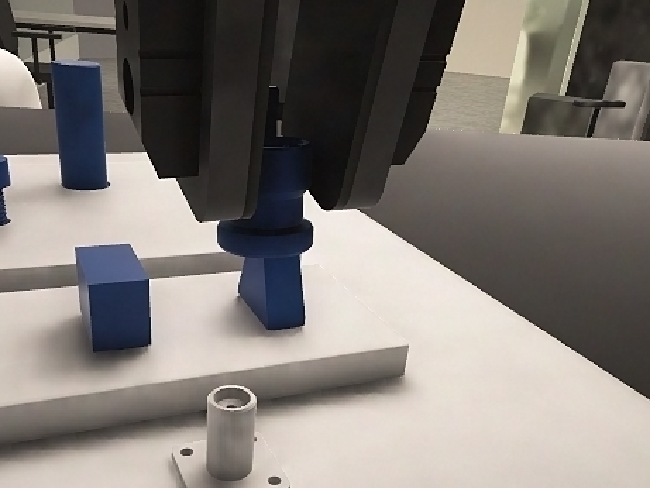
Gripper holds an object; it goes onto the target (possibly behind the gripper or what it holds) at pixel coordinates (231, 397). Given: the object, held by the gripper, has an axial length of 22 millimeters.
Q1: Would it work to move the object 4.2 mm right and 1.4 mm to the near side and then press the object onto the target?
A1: No. That move goes the wrong way. Tilt the object's rear end 2.9° right and 3.9° to the near side, pivoting on its bottom. Move the object 4.2 mm left and 1.4 mm to the near side. Then push it straight on.
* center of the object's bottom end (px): (265, 244)
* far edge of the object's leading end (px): (265, 232)
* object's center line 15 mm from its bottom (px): (265, 142)
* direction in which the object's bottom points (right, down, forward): [-0.02, 0.91, 0.41]

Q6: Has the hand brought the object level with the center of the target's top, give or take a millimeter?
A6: no
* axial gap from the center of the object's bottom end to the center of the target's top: 26.9 mm
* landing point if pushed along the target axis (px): (257, 393)
